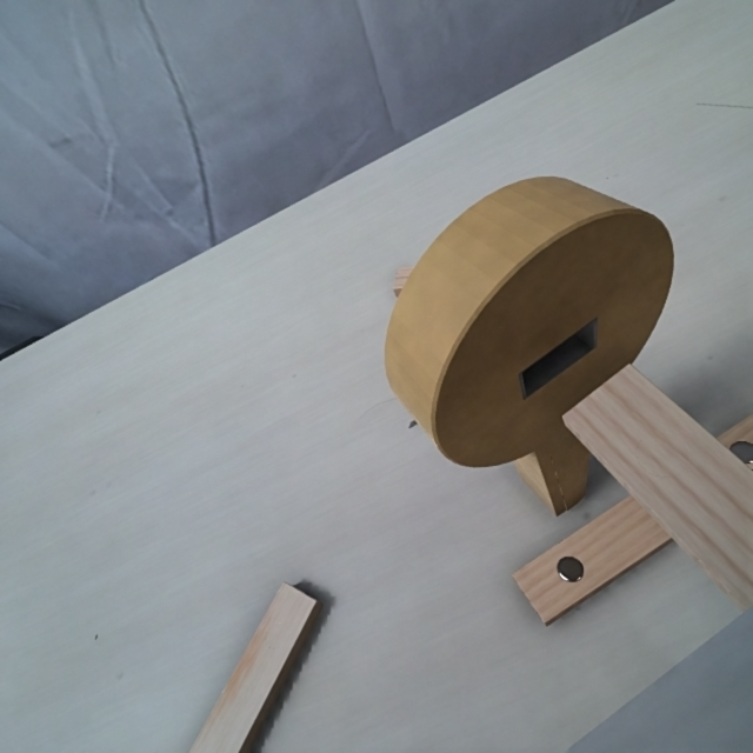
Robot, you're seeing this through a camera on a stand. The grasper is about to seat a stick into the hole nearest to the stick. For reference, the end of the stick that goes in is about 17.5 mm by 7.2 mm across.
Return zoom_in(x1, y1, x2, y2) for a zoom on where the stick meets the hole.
zoom_in(423, 290, 753, 620)
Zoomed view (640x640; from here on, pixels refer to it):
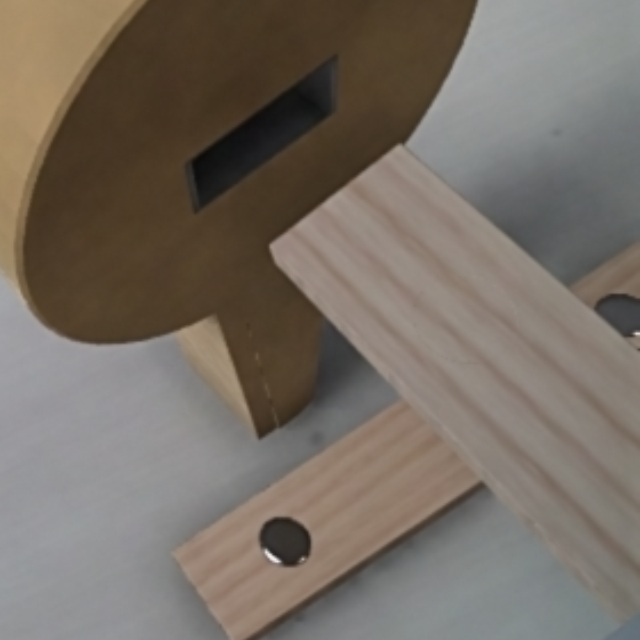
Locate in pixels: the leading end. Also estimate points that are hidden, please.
[334, 203]
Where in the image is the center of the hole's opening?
[263, 136]
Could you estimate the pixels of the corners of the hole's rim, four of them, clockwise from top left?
[191, 161], [330, 60], [330, 113], [200, 208]
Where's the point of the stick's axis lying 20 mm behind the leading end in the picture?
[482, 347]
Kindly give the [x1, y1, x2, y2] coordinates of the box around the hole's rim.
[191, 60, 330, 208]
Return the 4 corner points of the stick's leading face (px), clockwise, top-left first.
[267, 244], [400, 141], [399, 164], [273, 261]
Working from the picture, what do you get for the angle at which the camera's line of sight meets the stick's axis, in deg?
75.8
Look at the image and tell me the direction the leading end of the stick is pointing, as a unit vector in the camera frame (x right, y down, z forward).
[-0.49, -0.69, 0.53]
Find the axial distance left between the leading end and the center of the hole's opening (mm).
11
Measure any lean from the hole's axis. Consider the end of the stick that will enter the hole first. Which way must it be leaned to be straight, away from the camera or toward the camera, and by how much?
Away from the camera, 8.3°
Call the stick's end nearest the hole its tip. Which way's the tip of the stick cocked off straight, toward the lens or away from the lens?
Toward
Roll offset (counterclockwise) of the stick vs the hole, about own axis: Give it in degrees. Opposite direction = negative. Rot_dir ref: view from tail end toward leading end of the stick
12.2
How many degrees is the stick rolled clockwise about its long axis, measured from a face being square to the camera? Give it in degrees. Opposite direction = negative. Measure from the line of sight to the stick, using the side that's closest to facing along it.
10.6
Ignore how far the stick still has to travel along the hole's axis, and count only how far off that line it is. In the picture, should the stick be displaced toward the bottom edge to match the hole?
No
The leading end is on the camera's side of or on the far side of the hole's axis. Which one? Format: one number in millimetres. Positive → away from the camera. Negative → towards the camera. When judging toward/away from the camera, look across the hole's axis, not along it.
2
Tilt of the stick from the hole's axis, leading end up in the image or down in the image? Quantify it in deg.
6.1° up
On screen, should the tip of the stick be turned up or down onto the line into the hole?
down
